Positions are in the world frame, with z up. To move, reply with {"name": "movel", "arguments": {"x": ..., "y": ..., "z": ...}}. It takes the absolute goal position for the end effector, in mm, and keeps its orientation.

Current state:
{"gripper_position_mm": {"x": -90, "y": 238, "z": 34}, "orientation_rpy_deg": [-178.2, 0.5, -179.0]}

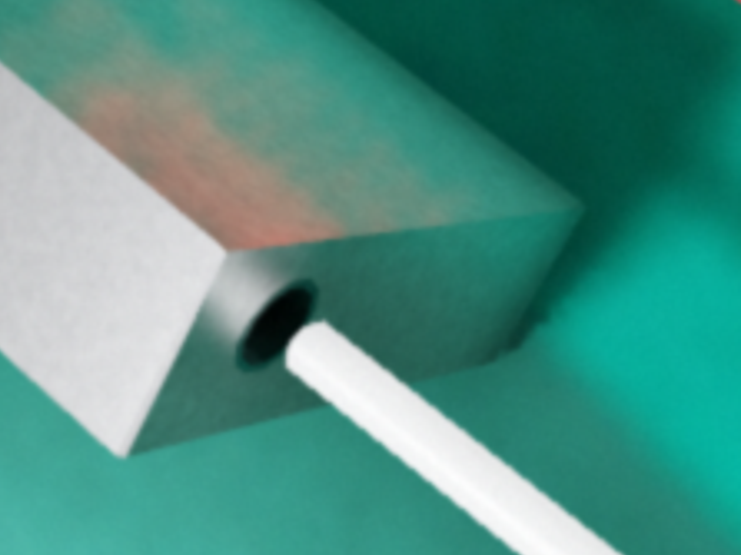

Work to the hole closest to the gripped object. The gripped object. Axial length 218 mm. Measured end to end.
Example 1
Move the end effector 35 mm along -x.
{"name": "movel", "arguments": {"x": -125, "y": 238, "z": 34}}
